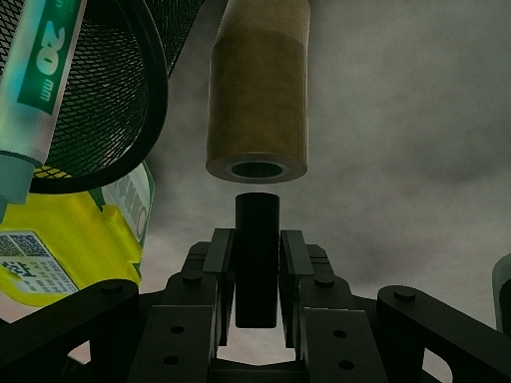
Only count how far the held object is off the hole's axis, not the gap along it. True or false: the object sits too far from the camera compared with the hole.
True
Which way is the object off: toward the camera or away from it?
Away from the camera, 9.7 mm.
